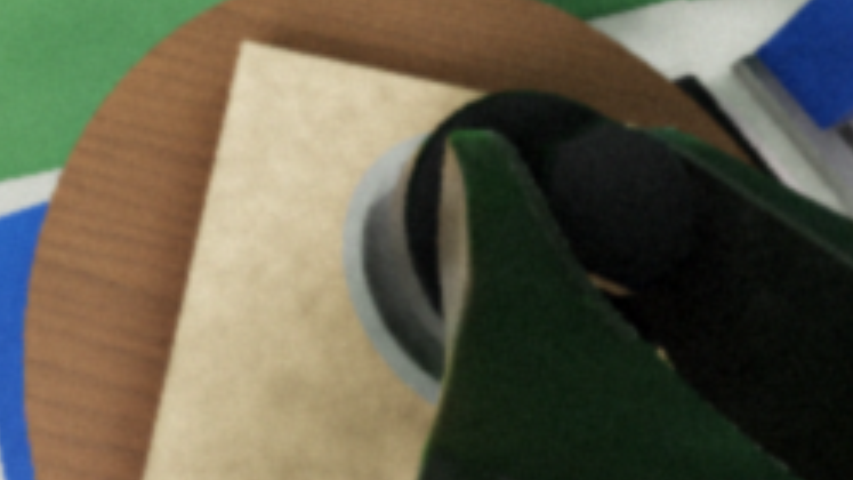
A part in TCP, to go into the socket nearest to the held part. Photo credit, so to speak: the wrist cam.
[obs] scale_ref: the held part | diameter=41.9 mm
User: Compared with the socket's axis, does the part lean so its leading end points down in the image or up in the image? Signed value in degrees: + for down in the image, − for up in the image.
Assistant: -15
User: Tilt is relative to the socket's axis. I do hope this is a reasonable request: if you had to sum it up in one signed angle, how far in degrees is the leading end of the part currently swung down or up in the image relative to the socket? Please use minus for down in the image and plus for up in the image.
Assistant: +15°
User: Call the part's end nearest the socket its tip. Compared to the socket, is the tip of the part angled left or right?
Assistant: Right.
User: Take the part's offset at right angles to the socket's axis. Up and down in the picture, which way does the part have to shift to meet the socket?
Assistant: Down
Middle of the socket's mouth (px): (487, 263)
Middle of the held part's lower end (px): (513, 237)
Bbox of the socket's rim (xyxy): [361, 146, 613, 406]
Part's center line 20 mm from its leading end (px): (555, 223)
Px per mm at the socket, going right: 5.7
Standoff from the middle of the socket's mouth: 6.6 mm
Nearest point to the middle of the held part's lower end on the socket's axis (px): (500, 249)
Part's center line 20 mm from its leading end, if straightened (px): (561, 186)
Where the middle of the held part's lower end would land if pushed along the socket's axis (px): (500, 252)
